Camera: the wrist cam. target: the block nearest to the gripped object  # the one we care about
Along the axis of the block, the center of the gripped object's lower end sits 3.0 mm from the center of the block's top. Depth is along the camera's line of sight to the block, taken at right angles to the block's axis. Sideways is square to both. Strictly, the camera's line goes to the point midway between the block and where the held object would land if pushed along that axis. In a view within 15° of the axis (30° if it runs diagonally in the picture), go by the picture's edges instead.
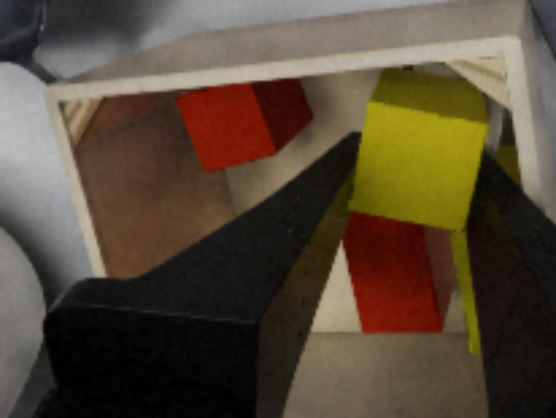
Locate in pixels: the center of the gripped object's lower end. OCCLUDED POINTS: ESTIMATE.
(424, 120)

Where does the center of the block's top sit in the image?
(453, 114)

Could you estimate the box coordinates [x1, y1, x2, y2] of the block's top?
[397, 56, 512, 172]

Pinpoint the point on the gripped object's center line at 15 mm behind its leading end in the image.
(420, 145)

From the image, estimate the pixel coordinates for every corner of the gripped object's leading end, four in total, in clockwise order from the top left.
(383, 64), (483, 84), (462, 174), (366, 155)

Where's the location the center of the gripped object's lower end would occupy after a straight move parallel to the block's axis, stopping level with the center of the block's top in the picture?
(426, 116)

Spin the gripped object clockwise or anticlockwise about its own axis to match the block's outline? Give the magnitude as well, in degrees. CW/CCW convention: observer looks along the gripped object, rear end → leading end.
2° anticlockwise

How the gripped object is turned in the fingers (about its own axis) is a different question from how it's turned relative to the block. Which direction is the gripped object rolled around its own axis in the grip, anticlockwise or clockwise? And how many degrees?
2° clockwise

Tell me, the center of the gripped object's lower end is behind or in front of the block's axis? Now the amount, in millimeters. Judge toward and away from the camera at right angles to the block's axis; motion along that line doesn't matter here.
4.4 mm behind

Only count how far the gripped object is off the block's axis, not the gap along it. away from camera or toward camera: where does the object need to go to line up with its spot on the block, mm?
toward camera, 4.4 mm

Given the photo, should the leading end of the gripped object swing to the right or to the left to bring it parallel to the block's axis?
right

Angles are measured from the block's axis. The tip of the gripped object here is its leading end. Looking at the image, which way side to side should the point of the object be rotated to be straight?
Right
